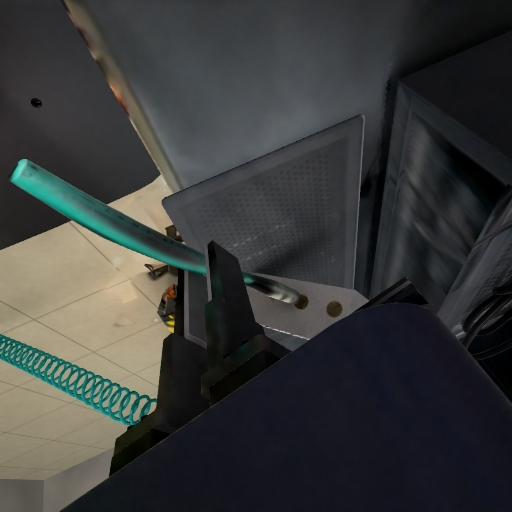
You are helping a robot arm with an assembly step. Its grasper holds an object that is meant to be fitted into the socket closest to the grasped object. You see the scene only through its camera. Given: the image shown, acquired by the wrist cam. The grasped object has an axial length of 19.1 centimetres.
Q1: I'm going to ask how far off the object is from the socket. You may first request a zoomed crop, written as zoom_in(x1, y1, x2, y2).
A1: zoom_in(250, 240, 350, 340)
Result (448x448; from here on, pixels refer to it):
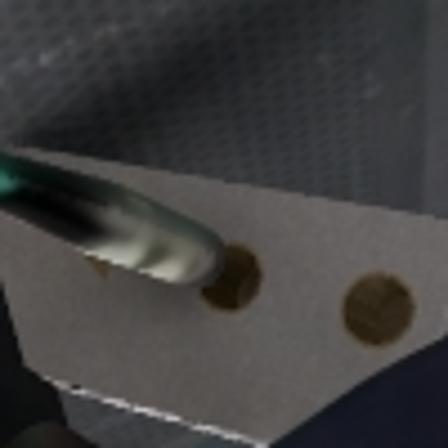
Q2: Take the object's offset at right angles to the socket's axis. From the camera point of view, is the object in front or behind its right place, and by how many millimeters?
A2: In front, 3.8 mm
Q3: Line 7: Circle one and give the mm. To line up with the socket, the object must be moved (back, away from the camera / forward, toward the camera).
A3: Back, away from the camera, 3.8 mm
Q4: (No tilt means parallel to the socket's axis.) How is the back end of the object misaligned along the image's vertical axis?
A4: Tilted down
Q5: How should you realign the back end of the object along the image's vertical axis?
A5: Tilt it up
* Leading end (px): (197, 257)
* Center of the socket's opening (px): (229, 277)
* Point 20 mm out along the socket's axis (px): (175, 249)
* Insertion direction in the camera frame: [0.56, 0.34, 0.76]
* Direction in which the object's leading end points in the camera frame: [0.57, 0.30, 0.77]
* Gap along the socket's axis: 1.88 cm
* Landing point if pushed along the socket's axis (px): (247, 283)
